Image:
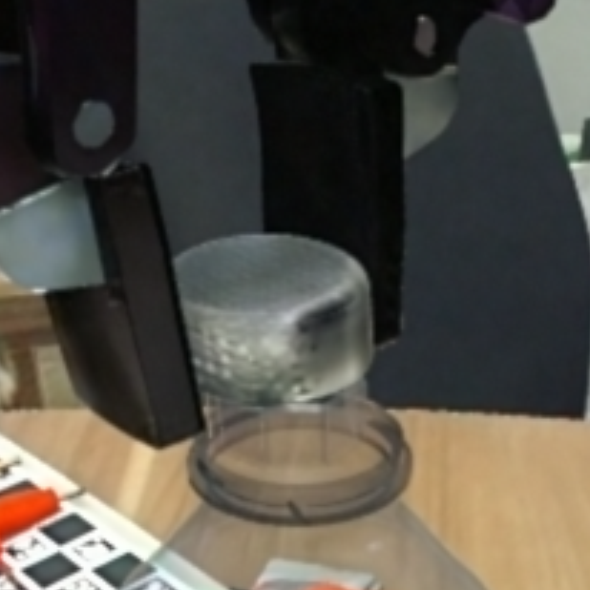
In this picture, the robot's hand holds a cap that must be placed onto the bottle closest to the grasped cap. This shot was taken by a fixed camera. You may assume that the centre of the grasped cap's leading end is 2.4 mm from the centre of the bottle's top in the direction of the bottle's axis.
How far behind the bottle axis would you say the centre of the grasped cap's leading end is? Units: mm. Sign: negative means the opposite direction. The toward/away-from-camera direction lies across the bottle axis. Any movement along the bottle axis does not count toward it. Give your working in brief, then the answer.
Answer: Lower end at (270, 350), bottle at (282, 376)
Gap along the axis ≈ 2.4 mm
Pushed straight on, it lands at (270, 366)
Its miss has a component of 10.0 px away from the viewer
Scale that way ≈ 3.4 px/mm
Offset = 10.0 / 3.4 = 2.9 mm
Final answer: 2.9
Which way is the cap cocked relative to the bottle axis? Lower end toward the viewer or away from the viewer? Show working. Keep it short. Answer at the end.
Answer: If it were straight, the cap would be seen about 65° from end-on
It's seen about 60° from end-on
Its top leans 65 - 60 = 5° toward the viewer, so its lower end points away from the viewer
Final answer: Away
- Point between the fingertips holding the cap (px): (242, 371)
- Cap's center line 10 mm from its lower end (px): (266, 282)
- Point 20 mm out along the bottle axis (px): (275, 230)
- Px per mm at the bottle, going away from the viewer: 3.5
